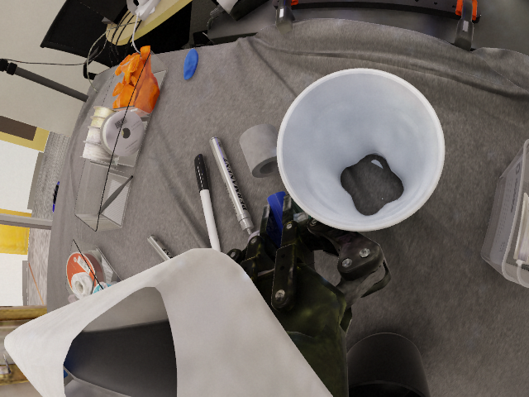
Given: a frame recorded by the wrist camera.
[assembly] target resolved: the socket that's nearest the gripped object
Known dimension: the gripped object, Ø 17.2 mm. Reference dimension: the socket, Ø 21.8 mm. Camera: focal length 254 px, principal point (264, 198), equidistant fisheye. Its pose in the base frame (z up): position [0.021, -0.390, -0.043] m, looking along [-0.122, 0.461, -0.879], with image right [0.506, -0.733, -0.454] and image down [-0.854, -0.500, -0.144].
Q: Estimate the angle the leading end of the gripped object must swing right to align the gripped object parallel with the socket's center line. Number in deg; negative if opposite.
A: 0
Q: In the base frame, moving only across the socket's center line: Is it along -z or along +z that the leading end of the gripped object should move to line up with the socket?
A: -z
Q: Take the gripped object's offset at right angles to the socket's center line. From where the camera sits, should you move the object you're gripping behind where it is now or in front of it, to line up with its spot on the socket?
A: Behind
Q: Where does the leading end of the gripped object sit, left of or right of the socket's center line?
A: Left
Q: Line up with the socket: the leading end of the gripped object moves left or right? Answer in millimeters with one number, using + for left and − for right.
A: -5.6
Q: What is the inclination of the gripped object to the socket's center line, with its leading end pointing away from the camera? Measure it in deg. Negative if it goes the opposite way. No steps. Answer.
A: -6
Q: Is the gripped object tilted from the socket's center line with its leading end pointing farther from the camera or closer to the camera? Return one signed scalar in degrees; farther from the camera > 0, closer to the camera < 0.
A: -6
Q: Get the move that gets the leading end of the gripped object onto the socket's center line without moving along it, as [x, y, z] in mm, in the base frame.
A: [3.3, -2.1, -6.1]
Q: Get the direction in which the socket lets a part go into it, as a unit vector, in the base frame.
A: [0.54, 0.84, 0.00]
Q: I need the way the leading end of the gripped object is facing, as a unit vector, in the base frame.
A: [0.57, 0.82, 0.10]
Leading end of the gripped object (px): (275, 195)
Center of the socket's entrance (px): (271, 167)
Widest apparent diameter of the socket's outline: 24 px
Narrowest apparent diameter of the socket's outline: 10 px
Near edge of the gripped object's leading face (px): (274, 193)
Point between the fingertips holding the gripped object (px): (282, 208)
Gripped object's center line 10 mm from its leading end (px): (280, 205)
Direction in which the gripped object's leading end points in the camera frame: [-0.36, -0.91, 0.22]
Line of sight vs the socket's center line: 65°
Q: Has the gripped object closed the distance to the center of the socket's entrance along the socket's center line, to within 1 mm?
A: No
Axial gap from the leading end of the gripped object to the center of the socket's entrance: 27.6 mm
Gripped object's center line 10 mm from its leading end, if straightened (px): (279, 205)
